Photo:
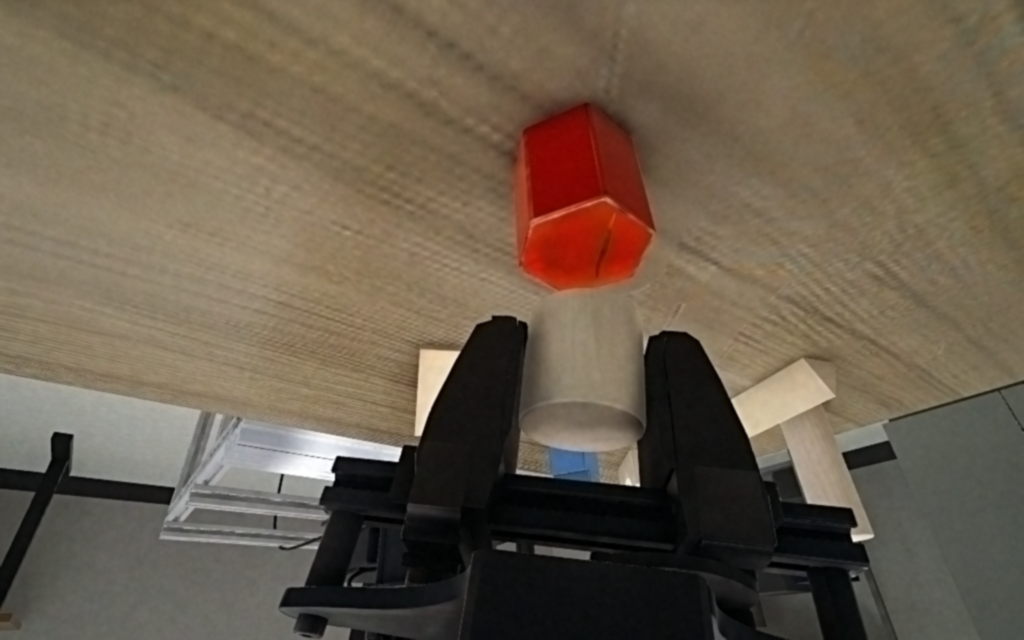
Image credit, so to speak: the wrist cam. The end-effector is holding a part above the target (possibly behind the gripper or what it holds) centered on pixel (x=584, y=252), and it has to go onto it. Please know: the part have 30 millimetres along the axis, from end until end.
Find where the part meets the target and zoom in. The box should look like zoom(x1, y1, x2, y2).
zoom(430, 140, 780, 490)
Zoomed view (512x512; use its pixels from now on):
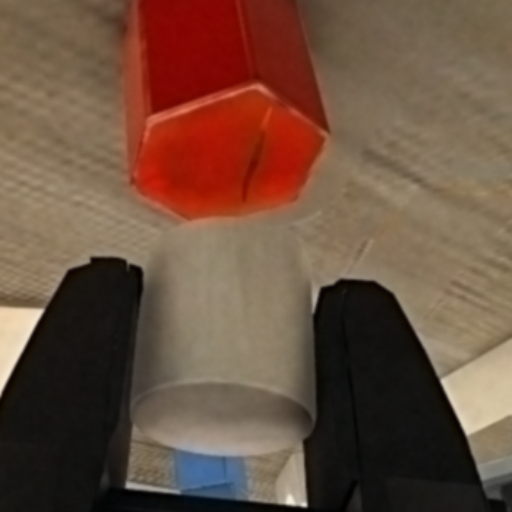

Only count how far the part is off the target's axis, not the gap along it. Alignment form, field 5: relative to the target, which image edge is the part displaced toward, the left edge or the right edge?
Left edge

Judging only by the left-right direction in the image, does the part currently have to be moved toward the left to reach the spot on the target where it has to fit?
No

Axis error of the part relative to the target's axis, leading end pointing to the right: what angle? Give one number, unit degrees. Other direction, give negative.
8

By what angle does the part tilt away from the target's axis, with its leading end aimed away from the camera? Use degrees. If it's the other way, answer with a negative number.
3

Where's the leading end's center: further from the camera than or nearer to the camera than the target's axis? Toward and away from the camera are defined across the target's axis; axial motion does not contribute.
Nearer

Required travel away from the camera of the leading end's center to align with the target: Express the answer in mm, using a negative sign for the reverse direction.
2.1
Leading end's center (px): (226, 266)
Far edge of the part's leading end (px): (232, 308)
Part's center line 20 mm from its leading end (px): (222, 366)
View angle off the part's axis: 55°

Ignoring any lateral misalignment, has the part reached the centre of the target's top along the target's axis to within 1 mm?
No
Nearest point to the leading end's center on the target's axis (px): (241, 270)
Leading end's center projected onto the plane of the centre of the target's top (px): (212, 160)
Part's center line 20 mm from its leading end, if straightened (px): (240, 368)
